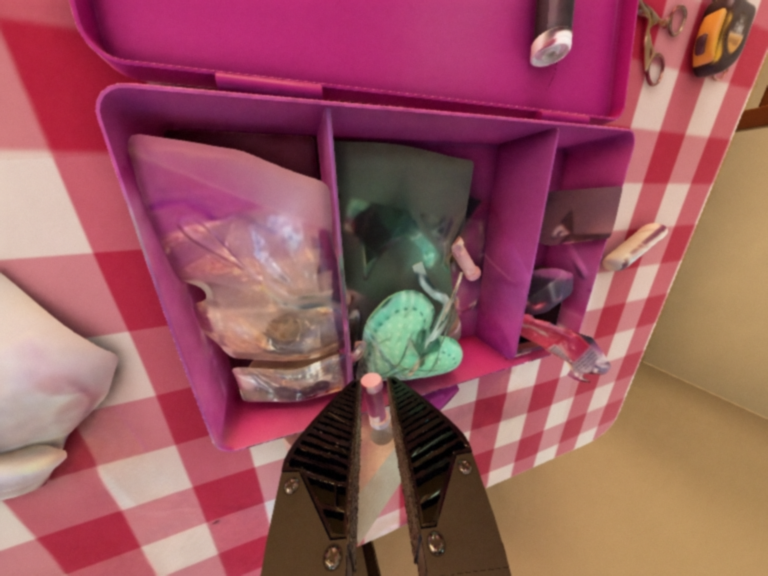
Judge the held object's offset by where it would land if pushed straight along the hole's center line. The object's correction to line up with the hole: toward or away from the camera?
Away
